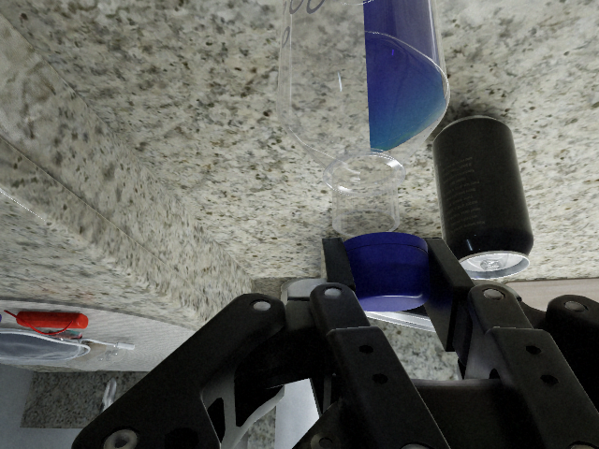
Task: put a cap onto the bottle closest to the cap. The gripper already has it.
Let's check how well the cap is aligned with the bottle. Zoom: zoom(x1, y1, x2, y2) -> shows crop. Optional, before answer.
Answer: zoom(300, 150, 510, 360)
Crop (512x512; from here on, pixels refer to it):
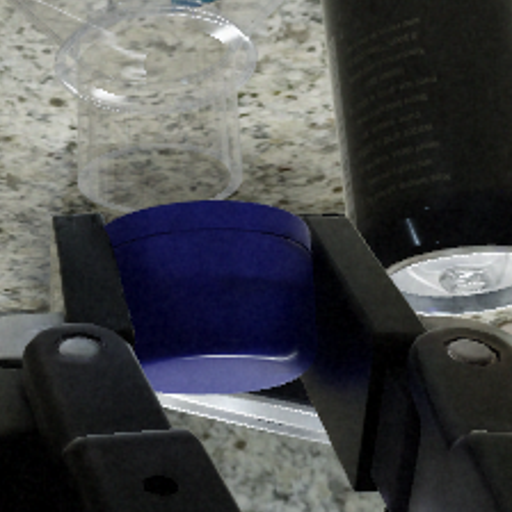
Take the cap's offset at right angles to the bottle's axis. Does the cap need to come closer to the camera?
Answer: No.
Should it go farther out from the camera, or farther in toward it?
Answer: Farther out from the camera, 9.8 mm.
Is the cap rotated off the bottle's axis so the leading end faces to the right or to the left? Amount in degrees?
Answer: 1° left
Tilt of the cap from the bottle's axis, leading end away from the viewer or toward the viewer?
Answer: Toward
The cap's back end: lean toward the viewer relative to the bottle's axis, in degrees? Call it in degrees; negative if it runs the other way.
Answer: -3
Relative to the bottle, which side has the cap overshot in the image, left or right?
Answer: Right
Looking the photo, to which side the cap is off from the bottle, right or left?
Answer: Right
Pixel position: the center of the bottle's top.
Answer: (159, 180)
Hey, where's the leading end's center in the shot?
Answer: (199, 237)
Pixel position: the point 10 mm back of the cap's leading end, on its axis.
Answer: (203, 306)
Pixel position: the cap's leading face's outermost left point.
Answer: (93, 242)
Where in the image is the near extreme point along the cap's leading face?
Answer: (199, 199)
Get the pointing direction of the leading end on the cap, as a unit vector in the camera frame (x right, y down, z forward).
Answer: [0.01, -0.92, 0.38]
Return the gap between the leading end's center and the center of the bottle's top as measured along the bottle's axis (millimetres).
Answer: 14.0
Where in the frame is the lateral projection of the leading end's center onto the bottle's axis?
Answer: (162, 265)
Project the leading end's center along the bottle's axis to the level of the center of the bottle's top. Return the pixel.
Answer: (194, 149)
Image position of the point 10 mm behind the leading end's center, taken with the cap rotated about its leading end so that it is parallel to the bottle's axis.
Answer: (203, 304)
